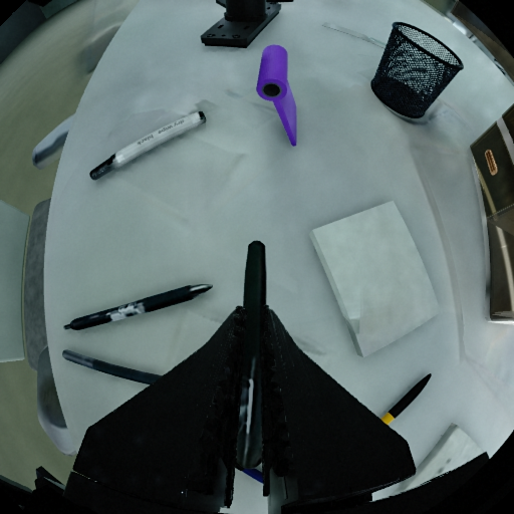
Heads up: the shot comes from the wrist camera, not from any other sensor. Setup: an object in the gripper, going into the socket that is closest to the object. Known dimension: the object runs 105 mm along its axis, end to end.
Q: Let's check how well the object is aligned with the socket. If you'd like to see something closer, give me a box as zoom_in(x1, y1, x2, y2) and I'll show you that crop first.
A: zoom_in(100, 50, 410, 360)
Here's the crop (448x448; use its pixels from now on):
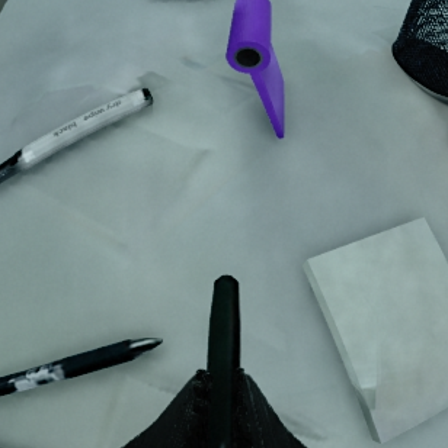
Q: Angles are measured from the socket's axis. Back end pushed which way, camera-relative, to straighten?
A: Away from the camera.
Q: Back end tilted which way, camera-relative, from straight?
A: Toward the camera.
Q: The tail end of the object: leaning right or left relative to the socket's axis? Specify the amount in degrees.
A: right, 3°
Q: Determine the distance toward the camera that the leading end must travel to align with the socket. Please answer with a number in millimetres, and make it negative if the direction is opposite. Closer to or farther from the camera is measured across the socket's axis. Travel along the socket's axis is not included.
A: 3
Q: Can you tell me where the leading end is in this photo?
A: [226, 277]
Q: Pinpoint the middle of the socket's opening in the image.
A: [248, 57]
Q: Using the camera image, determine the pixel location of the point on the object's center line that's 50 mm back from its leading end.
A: [222, 433]
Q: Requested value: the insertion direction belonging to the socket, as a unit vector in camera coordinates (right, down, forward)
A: [0.09, -0.97, 0.22]
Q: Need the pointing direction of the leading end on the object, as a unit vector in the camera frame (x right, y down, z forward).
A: [0.02, -0.93, 0.37]
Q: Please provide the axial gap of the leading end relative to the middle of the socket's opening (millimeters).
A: 108 mm
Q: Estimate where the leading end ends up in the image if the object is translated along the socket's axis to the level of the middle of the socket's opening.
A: [246, 62]
